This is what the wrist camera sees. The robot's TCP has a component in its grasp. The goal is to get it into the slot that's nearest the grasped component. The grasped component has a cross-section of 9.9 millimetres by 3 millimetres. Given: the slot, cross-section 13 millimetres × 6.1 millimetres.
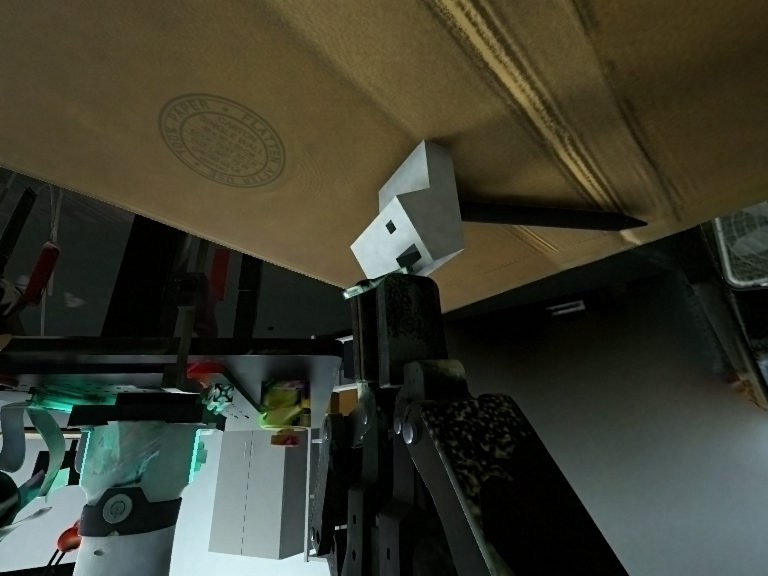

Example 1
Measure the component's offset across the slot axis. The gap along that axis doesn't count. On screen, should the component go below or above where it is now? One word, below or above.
above
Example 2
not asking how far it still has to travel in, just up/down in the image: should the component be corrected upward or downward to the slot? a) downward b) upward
b
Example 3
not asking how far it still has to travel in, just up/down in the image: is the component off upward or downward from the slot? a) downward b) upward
a
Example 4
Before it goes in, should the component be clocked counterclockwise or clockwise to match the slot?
counterclockwise
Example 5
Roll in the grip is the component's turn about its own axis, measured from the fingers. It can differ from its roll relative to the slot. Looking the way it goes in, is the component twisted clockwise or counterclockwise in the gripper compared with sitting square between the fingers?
It's twisted clockwise in the gripper.
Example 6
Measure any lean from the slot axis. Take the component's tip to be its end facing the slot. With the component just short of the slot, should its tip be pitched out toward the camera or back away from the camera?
Back away from the camera
